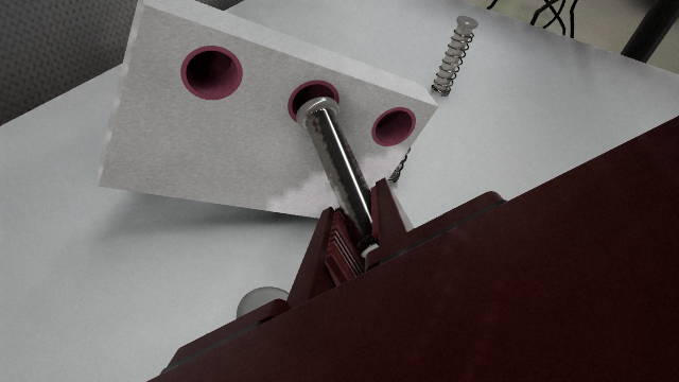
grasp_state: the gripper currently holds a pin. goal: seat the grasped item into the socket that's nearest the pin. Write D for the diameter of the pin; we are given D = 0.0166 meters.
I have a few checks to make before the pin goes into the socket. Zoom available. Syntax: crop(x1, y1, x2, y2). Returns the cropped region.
crop(240, 50, 440, 250)
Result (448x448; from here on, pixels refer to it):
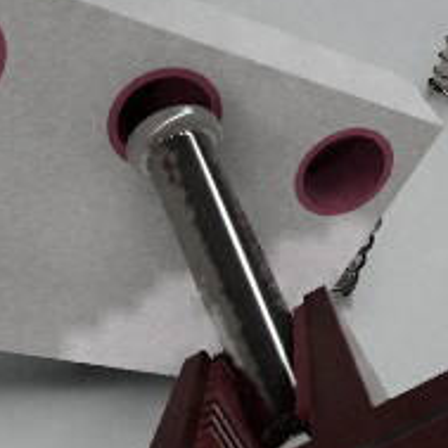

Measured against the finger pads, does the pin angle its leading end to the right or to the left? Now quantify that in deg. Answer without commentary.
0 deg

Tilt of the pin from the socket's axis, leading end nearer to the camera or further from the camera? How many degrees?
16 deg nearer

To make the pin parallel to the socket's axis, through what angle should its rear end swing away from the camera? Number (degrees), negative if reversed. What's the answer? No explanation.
-16
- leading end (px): (171, 136)
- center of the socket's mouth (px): (165, 120)
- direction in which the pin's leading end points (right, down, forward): [-0.35, -0.83, 0.44]
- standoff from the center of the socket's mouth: 5.0 mm
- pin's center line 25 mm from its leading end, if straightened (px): (213, 226)
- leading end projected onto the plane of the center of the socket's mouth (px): (163, 120)
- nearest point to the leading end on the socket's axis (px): (173, 136)
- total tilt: 16 deg
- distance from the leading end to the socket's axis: 0.3 mm
